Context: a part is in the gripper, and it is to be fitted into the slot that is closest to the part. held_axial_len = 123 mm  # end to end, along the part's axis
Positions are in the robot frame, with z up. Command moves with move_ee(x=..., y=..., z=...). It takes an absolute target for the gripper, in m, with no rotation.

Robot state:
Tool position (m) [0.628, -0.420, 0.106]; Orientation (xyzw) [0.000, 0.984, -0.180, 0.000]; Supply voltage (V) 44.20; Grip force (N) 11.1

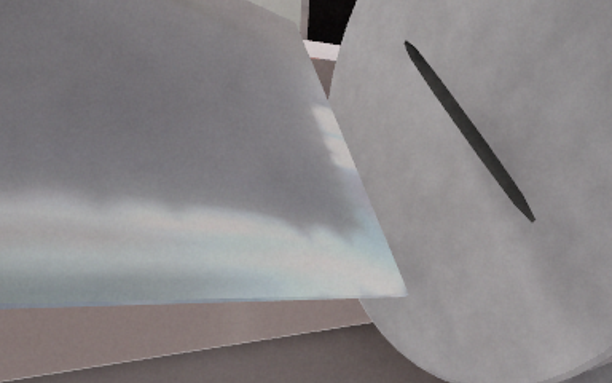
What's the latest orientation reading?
[0.000, 0.984, -0.180, 0.000]
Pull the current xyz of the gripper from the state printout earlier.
[0.628, -0.420, 0.106]
